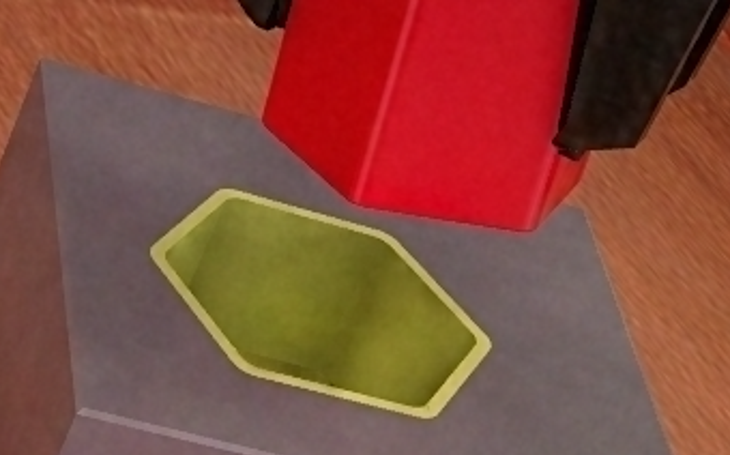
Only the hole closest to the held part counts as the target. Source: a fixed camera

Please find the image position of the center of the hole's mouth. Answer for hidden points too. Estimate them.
[319, 299]

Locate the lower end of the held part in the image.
[419, 151]

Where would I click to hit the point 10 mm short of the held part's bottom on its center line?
[439, 81]

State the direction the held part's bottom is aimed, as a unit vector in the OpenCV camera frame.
[-0.24, 0.84, 0.49]

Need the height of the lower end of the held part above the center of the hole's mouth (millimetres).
24

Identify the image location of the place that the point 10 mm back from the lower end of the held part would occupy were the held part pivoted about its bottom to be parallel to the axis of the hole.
[449, 86]

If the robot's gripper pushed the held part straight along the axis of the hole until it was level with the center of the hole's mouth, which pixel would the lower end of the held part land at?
[348, 300]

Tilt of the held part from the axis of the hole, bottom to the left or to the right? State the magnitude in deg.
8.3 degrees right

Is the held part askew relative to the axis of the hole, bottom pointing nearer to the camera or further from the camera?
nearer

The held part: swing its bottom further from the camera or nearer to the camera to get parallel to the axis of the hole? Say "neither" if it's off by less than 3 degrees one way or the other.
neither

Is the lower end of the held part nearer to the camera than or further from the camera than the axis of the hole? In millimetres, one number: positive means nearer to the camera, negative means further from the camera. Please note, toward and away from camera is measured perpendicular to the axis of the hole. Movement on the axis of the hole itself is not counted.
-3

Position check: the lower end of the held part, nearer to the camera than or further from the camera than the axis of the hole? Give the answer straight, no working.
further
